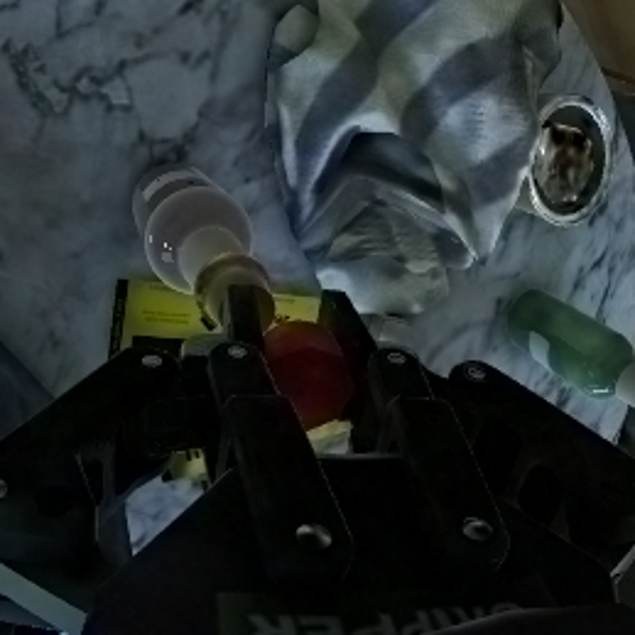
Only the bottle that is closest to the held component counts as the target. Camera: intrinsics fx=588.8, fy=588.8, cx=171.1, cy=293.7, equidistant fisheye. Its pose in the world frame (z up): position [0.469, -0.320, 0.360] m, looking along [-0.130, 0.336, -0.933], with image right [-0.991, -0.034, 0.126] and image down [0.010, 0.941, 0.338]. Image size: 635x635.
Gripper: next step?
Tilt the held component's back end 8 deg right and 3 deg up in the image, pivoting on its leading end. Move the held component 4.5 mm left. Then guide it straight on.

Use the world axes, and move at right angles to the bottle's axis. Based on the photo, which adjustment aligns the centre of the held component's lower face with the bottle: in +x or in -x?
+x

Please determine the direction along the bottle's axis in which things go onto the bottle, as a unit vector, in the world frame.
[0.00, 0.00, -1.00]

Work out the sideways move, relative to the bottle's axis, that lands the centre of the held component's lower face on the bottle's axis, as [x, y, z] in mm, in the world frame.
[4.5, -0.3, 0.0]

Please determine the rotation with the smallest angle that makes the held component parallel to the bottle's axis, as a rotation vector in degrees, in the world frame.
[3, -8, 0]
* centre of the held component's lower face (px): [295, 361]
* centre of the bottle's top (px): [247, 313]
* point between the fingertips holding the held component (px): [282, 315]
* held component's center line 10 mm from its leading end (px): [302, 381]
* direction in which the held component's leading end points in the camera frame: [0.01, -0.38, 0.92]
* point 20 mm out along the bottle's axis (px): [265, 339]
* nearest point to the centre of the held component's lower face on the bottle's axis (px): [279, 361]
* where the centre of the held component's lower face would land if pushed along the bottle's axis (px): [261, 313]
